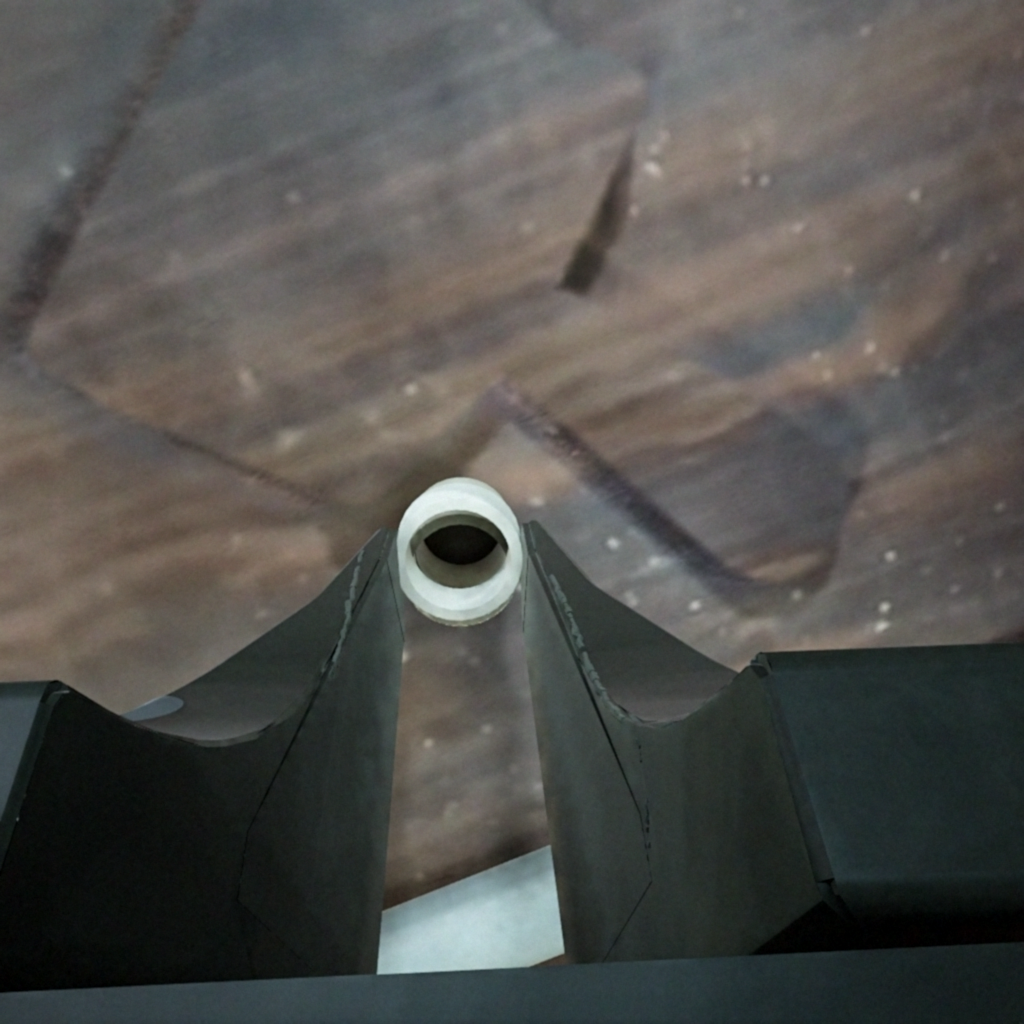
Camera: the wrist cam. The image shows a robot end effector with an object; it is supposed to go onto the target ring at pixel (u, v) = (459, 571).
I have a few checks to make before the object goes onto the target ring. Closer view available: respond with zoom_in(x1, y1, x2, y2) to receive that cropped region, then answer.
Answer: zoom_in(300, 400, 630, 730)
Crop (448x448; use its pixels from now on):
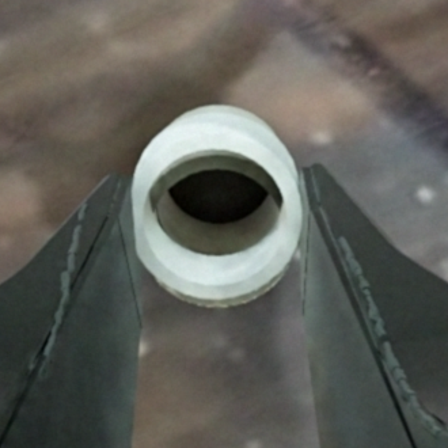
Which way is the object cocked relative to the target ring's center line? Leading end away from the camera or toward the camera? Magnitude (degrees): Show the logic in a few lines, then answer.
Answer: If it were straight, the object would be seen about 17° from end-on
It's seen about 17° from end-on
Its back end leans 17 - 17 = 0°
So: 0 degrees
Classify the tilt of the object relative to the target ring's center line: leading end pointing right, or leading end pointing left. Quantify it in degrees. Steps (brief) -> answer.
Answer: Leading end at (216, 193)
10 mm back along its center line: (215, 217)
If it were straight, that would be at (215, 217)
The difference has a component of 0.4 px left
At about 8.38 px/mm, that's 0.4 / 8.38 = 0.0 mm
Its back end leans asin(0.0 / 10) = 0° that way
So: 0 degrees
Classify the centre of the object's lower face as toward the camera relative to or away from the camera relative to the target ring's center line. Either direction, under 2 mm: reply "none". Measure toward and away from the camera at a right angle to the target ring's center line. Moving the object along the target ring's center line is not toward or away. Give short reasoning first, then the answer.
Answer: Leading end at (216, 193), target ring at (217, 232)
Gap along the axis ≈ 2.3 mm
Pushed straight on, it lands at (216, 188)
Its miss has a component of 44.1 px toward the camera
Scale that way ≈ 7.35 px/mm
Offset = 44.1 / 7.35 = 6.0 mm
So: Toward
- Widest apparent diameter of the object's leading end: 167 px
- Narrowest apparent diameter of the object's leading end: 158 px
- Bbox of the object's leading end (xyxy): [133, 112, 298, 270]
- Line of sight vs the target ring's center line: 19 degrees
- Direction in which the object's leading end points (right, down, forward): [-0.04, -0.26, 0.96]
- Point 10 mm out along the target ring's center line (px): (216, 258)
